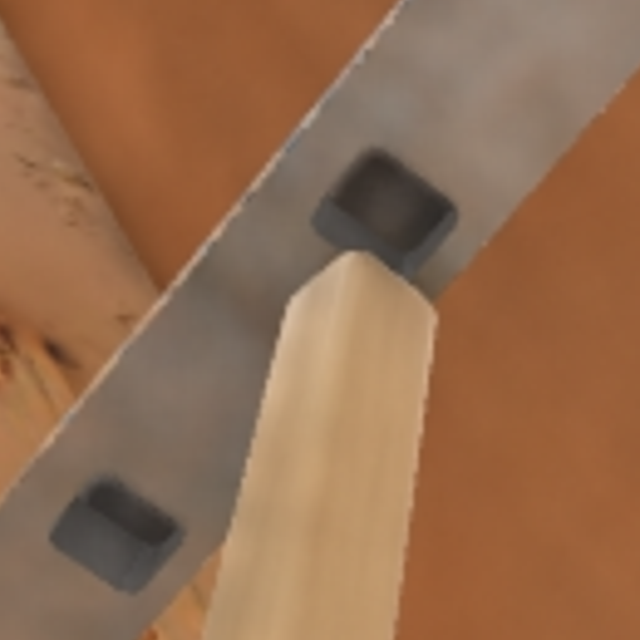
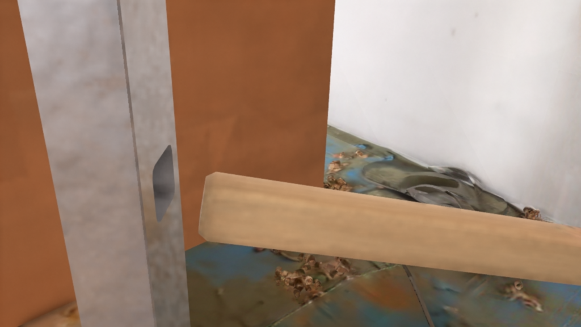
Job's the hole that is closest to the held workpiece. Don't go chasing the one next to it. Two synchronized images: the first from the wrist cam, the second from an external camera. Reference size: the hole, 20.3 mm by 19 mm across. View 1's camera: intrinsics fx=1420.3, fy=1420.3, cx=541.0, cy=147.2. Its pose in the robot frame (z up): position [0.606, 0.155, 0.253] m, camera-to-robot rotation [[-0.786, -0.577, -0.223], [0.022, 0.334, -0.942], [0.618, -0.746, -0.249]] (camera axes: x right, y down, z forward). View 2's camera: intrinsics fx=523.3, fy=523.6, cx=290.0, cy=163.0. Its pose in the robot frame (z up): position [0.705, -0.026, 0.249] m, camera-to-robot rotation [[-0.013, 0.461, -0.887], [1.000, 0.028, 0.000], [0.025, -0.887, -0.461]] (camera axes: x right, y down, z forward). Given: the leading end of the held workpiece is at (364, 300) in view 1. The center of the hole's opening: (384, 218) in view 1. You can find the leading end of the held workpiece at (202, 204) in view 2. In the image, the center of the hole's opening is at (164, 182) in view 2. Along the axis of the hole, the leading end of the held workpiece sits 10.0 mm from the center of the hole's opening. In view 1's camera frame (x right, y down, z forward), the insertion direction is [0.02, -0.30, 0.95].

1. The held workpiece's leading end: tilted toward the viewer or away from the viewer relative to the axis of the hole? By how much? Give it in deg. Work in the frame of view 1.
toward, 14 deg

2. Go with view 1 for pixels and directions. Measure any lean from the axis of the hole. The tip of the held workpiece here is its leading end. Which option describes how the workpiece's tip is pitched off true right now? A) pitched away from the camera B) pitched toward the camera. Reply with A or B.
B

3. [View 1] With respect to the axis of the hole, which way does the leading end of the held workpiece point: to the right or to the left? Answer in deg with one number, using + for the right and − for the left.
-5

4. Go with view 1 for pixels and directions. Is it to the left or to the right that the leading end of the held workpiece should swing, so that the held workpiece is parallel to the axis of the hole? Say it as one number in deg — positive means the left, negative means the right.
-5

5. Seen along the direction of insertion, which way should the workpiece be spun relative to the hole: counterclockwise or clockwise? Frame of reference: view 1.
It should be spun counterclockwise.

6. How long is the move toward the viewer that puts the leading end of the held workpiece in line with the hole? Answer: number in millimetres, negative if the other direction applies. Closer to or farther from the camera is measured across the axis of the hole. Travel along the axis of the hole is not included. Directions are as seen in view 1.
10.6
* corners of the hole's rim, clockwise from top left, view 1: (370, 138), (468, 213), (398, 294), (301, 222)
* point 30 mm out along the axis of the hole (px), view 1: (358, 289)
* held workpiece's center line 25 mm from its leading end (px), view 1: (343, 406)
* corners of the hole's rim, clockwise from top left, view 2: (171, 140), (175, 193), (157, 227), (151, 170)
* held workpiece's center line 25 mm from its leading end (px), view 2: (278, 214)
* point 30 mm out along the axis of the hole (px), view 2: (262, 188)
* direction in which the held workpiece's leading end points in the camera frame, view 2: [-0.97, -0.15, -0.18]
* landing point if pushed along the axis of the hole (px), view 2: (171, 202)
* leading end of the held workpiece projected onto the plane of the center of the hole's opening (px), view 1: (372, 275)
